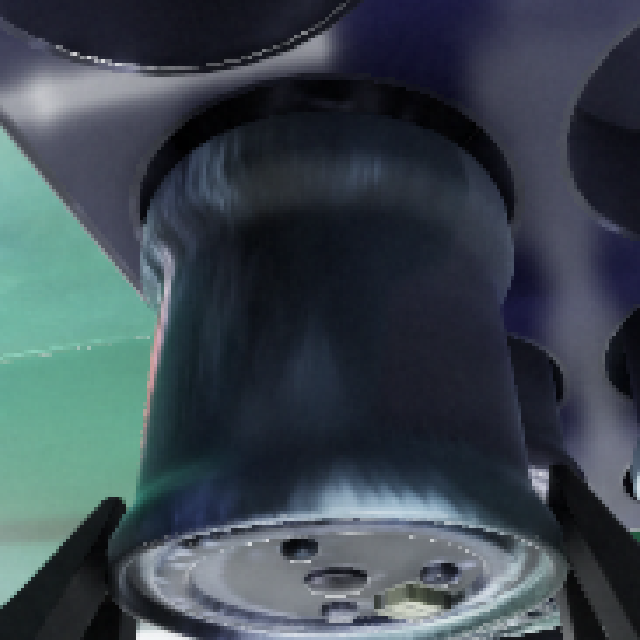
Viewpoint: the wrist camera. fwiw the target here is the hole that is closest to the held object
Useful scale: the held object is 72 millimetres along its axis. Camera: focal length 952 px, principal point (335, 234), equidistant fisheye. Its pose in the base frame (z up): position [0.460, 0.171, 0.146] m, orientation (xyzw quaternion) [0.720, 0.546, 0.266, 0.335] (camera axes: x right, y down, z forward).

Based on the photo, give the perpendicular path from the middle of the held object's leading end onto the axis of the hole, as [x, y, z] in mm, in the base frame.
[-3.1, 1.1, 0.0]

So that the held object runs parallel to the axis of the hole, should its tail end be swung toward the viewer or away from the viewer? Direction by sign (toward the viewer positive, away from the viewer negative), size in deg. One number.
0.1

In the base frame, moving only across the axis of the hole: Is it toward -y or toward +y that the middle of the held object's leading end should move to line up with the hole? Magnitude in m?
+y, 0.0011 m

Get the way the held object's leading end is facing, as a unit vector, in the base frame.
[0.00, -0.01, -1.00]

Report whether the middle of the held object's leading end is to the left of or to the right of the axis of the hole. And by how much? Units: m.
left, 0.0002 m

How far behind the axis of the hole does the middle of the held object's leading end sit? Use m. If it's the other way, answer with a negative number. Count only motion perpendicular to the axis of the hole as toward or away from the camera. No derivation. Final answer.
0.0033

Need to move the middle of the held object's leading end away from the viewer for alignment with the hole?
no

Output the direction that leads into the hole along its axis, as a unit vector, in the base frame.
[0.00, 0.00, -1.00]

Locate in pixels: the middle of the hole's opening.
(327, 218)

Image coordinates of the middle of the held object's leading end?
(326, 238)

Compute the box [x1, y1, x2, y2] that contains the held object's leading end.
[146, 106, 505, 337]

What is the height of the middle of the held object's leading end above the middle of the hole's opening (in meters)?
0.0024 m

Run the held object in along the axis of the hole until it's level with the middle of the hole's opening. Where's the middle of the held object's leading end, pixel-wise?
(326, 229)

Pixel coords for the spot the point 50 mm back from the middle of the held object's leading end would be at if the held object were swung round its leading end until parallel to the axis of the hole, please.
(330, 472)

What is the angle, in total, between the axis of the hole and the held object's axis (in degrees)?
0.6°
